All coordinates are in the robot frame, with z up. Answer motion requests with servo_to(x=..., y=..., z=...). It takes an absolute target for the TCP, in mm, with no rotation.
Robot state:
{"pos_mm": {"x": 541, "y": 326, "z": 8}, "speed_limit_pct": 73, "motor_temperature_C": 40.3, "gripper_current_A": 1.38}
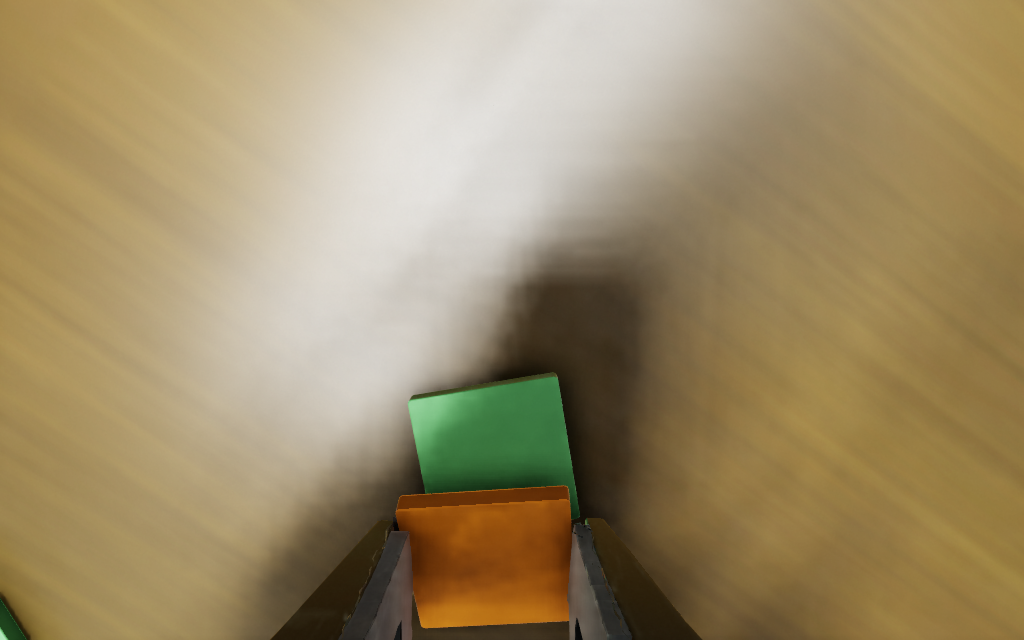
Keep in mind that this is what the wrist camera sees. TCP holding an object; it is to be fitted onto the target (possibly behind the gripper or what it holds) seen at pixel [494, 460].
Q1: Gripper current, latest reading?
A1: 1.38 A
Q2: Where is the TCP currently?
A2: {"x": 541, "y": 326, "z": 8}
